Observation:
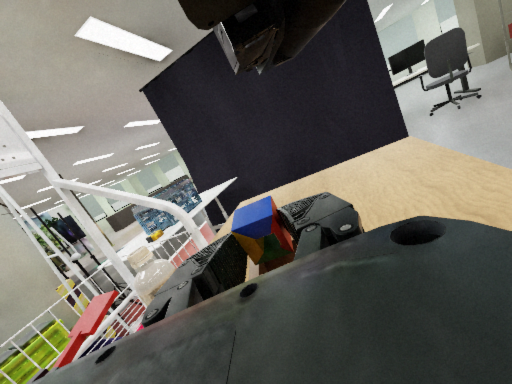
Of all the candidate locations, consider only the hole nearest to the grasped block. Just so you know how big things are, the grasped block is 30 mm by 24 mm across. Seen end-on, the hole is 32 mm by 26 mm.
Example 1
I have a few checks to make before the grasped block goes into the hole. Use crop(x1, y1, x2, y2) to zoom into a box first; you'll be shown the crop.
crop(210, 180, 340, 310)
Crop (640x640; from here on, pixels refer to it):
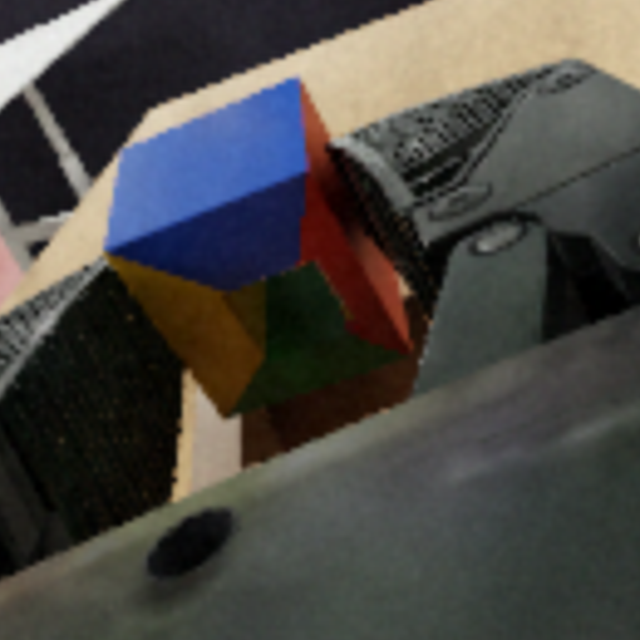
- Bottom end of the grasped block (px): (311, 330)
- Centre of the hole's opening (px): (334, 374)
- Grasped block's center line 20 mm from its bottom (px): (254, 239)
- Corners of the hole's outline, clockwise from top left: (239, 368), (418, 291), (448, 382), (239, 470)
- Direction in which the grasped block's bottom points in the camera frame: [0.45, 0.78, 0.44]
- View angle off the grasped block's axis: 49°
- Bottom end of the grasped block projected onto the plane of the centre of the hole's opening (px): (327, 360)
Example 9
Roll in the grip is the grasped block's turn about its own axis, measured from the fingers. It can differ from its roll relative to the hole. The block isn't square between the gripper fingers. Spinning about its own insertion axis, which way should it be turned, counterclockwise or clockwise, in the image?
counterclockwise
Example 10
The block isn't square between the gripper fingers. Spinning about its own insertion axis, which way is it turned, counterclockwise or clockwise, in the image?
clockwise
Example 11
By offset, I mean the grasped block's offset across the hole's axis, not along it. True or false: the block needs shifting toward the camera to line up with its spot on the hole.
True
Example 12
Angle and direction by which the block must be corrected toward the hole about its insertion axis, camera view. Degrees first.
6° counterclockwise
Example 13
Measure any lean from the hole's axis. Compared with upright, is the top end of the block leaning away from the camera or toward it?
toward
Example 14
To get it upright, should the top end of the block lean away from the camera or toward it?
away
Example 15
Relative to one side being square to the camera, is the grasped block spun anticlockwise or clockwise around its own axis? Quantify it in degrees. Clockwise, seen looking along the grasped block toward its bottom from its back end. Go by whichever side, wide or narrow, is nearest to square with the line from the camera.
19° clockwise
